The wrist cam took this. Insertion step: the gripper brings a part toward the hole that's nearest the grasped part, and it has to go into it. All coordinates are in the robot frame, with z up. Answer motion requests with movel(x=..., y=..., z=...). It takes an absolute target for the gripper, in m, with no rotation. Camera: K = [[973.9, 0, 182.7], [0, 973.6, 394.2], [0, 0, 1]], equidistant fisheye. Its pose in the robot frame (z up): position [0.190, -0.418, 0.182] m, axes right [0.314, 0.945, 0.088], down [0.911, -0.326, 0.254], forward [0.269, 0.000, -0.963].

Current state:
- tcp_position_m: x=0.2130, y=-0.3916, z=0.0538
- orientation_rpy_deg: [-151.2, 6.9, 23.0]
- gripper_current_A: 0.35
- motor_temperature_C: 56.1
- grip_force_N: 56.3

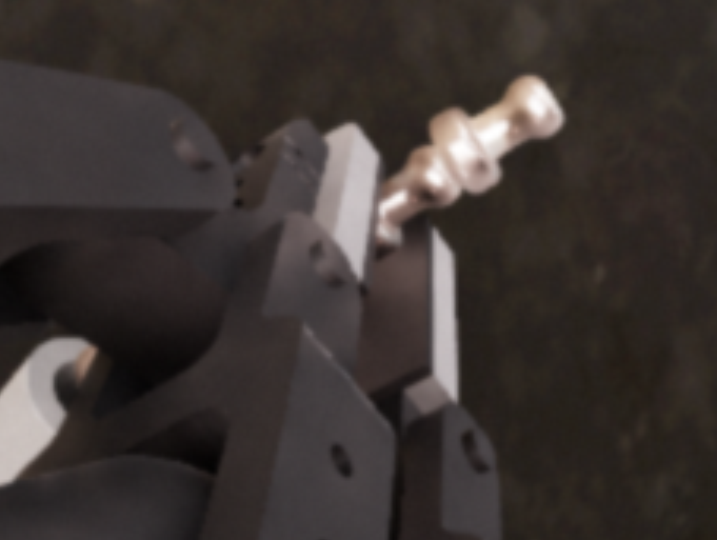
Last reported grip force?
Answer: 56.3 N
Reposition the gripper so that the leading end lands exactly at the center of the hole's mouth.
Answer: movel(x=0.2140, y=-0.3934, z=0.0527)
